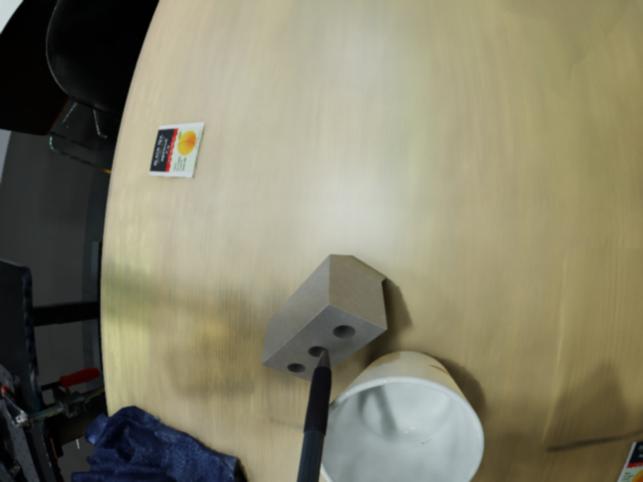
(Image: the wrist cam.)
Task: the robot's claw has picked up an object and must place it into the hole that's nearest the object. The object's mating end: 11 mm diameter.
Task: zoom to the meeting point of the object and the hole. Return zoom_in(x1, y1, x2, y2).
zoom_in(270, 320, 370, 420)
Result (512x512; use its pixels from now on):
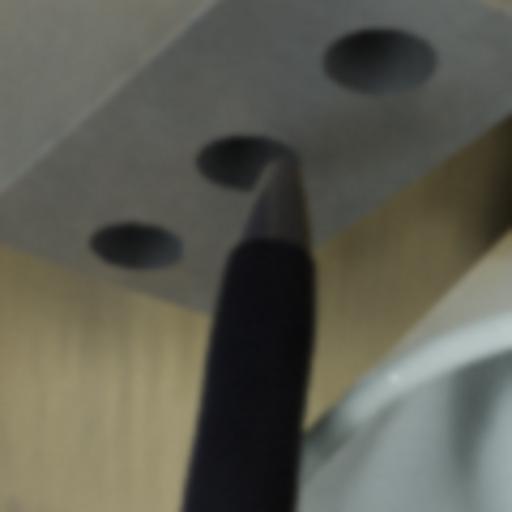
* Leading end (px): (284, 168)
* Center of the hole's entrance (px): (248, 164)
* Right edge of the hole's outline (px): (301, 166)
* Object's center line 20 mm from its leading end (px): (265, 309)
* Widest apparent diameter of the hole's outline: 105 px
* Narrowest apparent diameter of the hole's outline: 55 px
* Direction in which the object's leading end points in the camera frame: [0.11, -0.51, 0.86]
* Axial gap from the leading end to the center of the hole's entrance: 1 mm
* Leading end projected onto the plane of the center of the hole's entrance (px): (284, 159)
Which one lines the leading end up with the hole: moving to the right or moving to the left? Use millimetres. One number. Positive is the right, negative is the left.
-4
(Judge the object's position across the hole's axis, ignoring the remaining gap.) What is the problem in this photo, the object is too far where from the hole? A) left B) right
B
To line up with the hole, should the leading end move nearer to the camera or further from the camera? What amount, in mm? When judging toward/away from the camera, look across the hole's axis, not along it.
Further, 1 mm
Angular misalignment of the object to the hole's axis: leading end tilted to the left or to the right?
Right
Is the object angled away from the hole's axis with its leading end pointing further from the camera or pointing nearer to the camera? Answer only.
Further
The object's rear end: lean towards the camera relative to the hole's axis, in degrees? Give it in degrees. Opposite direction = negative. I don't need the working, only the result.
8.1
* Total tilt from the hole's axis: 9.3°
